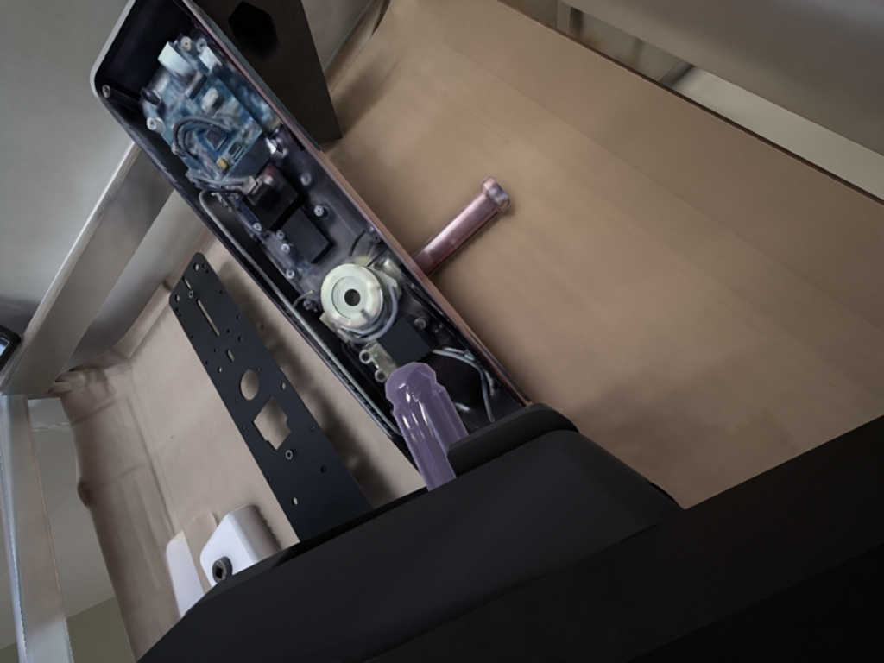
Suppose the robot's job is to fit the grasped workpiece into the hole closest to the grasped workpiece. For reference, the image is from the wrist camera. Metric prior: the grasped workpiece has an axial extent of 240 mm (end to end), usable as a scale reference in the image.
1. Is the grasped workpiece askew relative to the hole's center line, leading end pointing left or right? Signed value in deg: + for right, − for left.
-1
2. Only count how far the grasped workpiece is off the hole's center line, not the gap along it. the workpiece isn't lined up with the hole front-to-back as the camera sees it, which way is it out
forward, toward the camera
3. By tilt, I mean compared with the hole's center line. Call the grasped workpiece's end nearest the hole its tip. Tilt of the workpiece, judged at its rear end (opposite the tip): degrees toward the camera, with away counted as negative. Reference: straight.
-6°
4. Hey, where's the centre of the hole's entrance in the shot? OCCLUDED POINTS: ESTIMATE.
(255, 33)
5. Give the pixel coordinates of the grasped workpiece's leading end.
(402, 367)
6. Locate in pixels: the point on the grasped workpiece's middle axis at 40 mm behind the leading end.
(446, 457)
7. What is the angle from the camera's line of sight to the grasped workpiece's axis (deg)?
85°
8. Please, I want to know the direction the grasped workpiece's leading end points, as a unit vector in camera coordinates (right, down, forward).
[-0.45, -0.88, 0.14]
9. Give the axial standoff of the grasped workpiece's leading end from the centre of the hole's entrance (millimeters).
257 mm
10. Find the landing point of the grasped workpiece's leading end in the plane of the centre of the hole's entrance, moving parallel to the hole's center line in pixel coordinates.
(243, 20)
